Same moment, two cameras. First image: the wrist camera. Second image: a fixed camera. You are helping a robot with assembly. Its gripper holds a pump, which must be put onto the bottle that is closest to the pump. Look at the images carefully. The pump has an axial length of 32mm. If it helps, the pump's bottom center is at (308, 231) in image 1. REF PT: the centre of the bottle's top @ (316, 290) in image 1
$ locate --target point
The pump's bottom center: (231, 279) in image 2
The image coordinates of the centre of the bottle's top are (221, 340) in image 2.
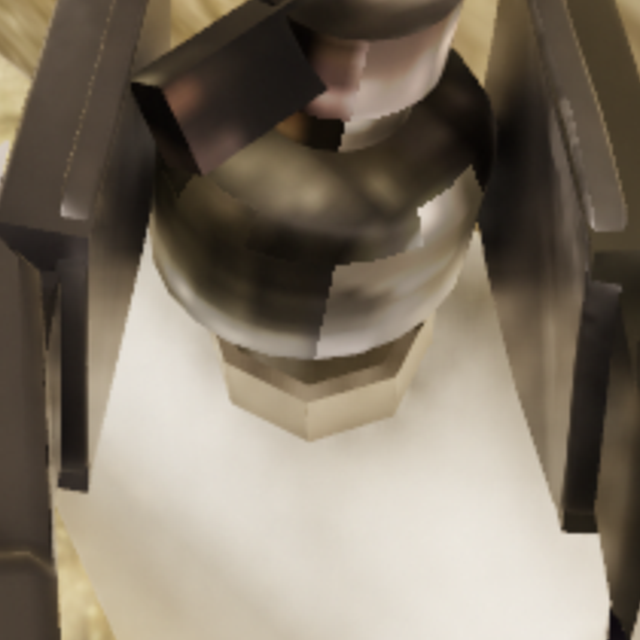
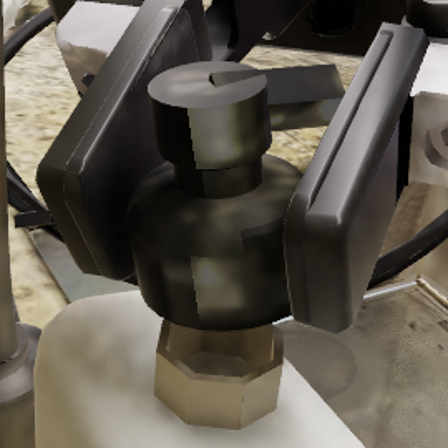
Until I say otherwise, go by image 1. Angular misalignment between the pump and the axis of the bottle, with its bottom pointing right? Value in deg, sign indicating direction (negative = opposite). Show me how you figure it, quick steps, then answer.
Bottom at (308, 231)
20 mm back along its center line: (342, 66)
If it were straight, that would be at (303, 100)
The difference has a component of 41.2 px right
At about 14.26 px/mm, that's 41.2 / 14.26 = 2.9 mm
Its top leans asin(2.9 / 20) = 8° that way, so its bottom points left
=> -8

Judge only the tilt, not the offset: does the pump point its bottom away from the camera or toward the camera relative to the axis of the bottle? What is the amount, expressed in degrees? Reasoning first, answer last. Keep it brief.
If it were straight, the pump would be seen about 27° from end-on
It's seen about 36° from end-on
Its top leans 36 - 27 = 9° away from the camera, so its bottom points toward the camera
=> toward, 9°

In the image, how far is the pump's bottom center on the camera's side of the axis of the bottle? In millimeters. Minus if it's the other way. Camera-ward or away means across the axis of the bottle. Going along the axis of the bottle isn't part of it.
0.0
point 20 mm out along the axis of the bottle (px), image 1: (312, 176)
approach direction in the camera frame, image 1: [0.08, 0.56, 0.82]
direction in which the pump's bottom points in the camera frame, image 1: [-0.07, 0.68, 0.73]
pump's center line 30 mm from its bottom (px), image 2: (207, 85)
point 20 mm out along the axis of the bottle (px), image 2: (234, 224)
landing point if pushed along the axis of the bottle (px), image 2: (224, 341)
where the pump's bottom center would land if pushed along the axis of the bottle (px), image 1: (311, 290)

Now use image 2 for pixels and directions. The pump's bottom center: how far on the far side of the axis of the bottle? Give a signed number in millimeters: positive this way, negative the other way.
-0.1

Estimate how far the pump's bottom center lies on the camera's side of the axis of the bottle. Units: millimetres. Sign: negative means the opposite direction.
0.1
